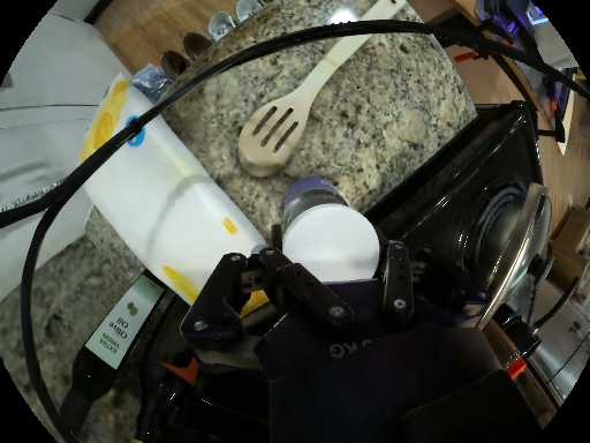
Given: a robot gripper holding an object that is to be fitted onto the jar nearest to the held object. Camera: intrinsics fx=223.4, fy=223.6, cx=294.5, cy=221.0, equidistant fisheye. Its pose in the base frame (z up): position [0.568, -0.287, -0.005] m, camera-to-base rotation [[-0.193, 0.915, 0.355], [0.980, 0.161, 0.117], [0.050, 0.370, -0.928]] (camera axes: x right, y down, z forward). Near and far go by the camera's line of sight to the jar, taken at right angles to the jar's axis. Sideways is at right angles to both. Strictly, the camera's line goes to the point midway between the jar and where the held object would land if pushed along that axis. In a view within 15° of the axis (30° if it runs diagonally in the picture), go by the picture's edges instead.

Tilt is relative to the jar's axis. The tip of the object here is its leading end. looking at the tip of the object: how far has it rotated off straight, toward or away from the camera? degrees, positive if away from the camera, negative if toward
+10°

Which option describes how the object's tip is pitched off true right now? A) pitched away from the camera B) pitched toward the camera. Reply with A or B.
A

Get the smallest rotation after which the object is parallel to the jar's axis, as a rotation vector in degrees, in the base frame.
[-1, 11, 0]

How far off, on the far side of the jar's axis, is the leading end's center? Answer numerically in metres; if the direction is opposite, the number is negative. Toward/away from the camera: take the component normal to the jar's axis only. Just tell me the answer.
-0.0040

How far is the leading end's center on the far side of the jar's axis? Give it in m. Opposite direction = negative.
-0.0040

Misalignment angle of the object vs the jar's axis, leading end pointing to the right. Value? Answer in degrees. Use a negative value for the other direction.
-5

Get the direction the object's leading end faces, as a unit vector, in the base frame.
[0.20, 0.02, -0.98]

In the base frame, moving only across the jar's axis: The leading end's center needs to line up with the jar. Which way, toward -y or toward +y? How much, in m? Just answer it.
0.0023 m +y
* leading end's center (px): (329, 253)
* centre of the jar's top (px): (321, 230)
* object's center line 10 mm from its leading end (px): (332, 258)
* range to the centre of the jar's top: 19.1 cm
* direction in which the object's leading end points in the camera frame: [-0.07, -0.18, 0.98]
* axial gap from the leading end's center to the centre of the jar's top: 0.0451 m
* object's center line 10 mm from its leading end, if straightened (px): (332, 260)
